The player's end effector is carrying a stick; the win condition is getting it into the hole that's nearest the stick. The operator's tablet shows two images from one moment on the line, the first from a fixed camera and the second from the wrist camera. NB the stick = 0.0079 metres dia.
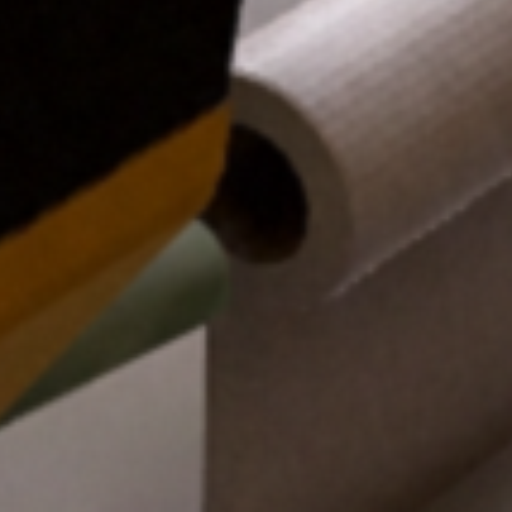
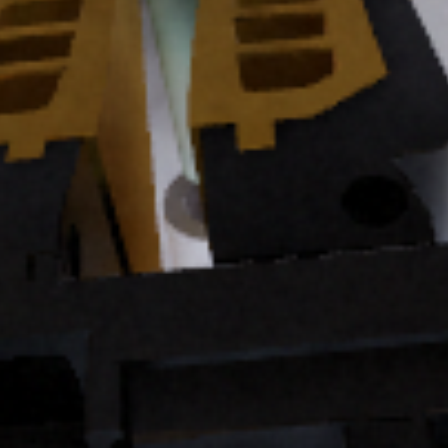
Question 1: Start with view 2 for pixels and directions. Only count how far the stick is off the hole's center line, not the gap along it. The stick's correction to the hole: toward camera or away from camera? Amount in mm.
Toward camera, 1.9 mm.
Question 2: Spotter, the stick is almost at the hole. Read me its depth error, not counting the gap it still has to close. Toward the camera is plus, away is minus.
-1.9 mm
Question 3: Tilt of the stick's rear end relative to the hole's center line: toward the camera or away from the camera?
Toward
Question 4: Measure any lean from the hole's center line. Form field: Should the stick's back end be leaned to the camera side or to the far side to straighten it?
The back end should be leaned 6° to the far side.
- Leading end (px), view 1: (183,268)
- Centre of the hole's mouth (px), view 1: (246,194)
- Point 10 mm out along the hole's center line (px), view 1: (153,254)
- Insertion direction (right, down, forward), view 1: [0.68, -0.45, 0.57]
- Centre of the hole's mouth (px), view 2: (212,200)
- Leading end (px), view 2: (204,164)
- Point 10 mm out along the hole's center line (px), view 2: (207,164)
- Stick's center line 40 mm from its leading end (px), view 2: (177,18)
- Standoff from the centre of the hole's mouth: 7.9 mm
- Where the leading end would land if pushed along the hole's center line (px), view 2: (208,192)
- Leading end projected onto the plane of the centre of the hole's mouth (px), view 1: (256,221)
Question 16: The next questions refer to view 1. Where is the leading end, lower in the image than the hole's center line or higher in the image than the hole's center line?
Lower
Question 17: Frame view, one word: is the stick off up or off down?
down
